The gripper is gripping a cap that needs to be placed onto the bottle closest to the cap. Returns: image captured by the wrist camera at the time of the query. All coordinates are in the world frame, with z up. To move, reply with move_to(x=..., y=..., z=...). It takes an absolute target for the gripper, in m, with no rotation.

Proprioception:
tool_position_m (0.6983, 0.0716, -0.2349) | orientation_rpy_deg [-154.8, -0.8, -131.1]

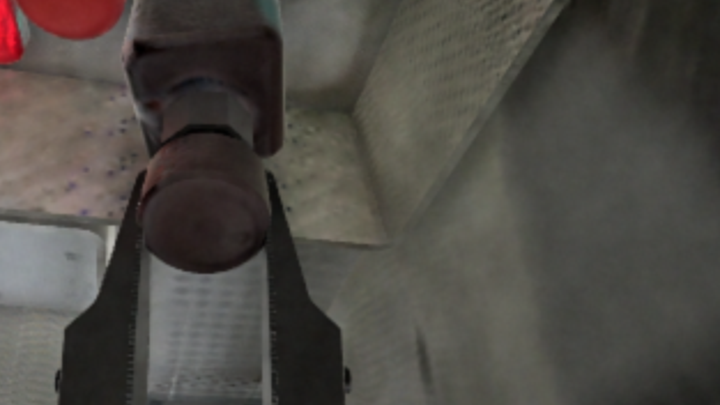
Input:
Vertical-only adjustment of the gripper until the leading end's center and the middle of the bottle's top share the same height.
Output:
move_to(x=0.6983, y=0.0716, z=-0.2431)
